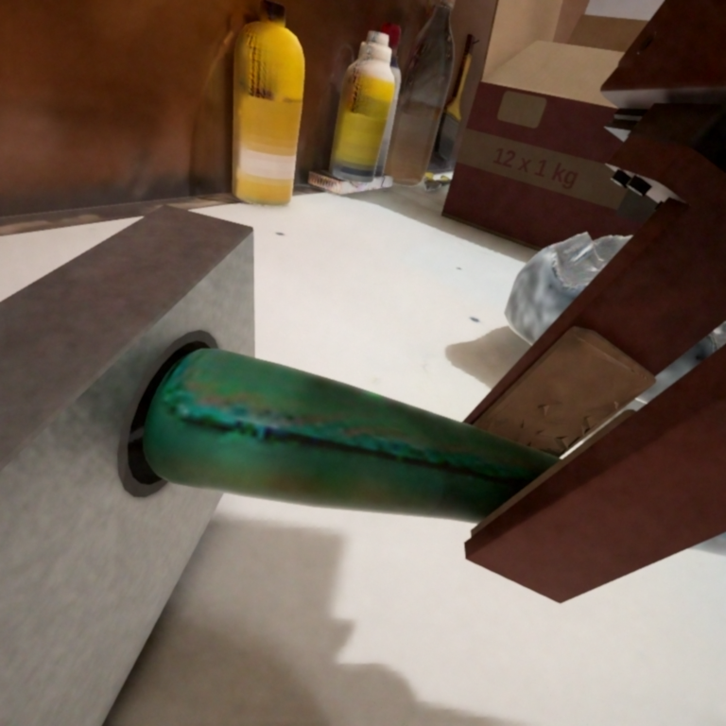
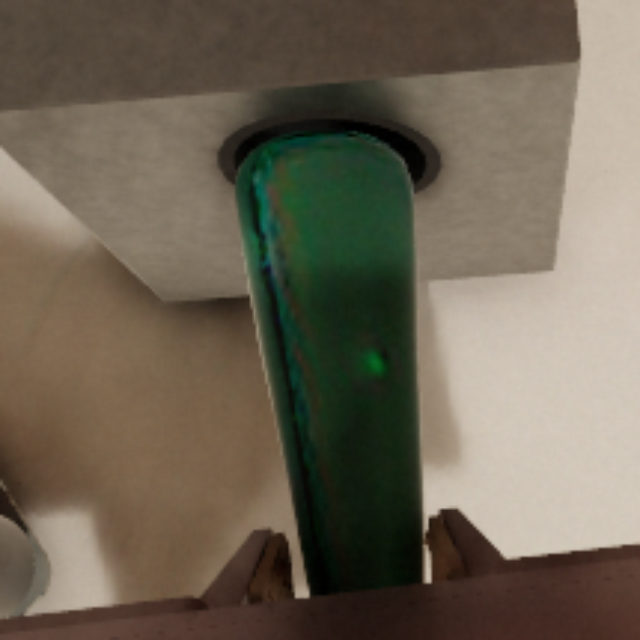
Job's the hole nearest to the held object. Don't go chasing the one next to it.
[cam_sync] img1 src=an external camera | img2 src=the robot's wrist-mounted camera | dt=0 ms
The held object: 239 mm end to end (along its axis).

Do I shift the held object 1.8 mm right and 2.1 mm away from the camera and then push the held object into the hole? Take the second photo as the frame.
No. Tilt the held object's rear end 3 deg left, pivoting on its leading end. Then make that move, and slide it straight in.
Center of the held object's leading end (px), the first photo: [175, 407]
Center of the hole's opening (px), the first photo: [179, 409]
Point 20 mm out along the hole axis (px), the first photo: [262, 432]
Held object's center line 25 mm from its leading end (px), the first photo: [285, 431]
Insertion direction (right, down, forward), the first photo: [-0.97, -0.26, 0.04]
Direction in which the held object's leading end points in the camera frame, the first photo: [-0.98, -0.22, 0.00]
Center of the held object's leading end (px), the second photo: [321, 162]
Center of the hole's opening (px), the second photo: [331, 165]
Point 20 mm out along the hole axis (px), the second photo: [336, 268]
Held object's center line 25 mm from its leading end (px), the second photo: [336, 291]
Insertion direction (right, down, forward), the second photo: [-0.07, -0.98, 0.16]
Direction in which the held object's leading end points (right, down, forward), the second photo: [-0.13, -0.98, 0.16]
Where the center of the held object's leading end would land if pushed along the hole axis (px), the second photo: [321, 160]
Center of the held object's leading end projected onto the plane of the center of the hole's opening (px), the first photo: [174, 406]
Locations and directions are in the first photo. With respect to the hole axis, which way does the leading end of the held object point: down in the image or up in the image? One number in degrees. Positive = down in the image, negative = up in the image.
+3
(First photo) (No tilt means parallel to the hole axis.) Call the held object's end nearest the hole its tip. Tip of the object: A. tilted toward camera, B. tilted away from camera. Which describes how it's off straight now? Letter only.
A
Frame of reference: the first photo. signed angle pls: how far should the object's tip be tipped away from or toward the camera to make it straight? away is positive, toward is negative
+2°
